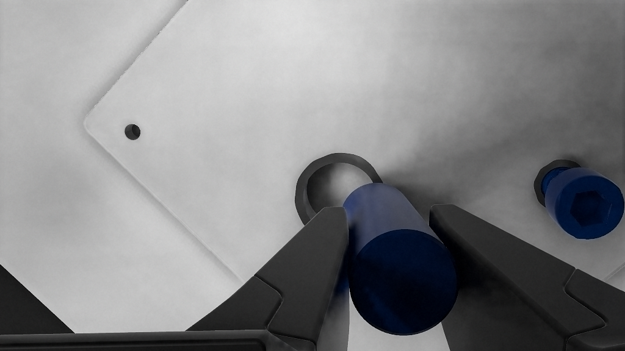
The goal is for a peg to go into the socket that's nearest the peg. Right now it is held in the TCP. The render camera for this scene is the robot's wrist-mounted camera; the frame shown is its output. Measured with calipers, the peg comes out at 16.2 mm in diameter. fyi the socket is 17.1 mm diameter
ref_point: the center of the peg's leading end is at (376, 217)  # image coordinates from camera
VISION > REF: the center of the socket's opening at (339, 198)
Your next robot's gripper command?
Swing the peg's back end 4° to the left and 6° away from the viewer, pivoting on its leading end. Move the peg 8.7 mm to the left and 2.5 mm toward the viewer. Then slide it straight in.

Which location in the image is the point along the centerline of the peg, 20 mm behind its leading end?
(384, 238)

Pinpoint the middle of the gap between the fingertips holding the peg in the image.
(380, 233)

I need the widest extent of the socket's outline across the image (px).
74

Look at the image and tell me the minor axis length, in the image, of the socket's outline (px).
71

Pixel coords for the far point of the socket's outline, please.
(335, 234)

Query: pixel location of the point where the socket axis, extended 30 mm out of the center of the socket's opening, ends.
(329, 240)

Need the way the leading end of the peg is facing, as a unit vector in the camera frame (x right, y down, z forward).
[0.02, -0.13, 0.99]

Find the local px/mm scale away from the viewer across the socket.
4.2

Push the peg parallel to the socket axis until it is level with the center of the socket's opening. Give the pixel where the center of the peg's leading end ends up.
(376, 214)

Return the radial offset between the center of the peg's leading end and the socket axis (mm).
9.1
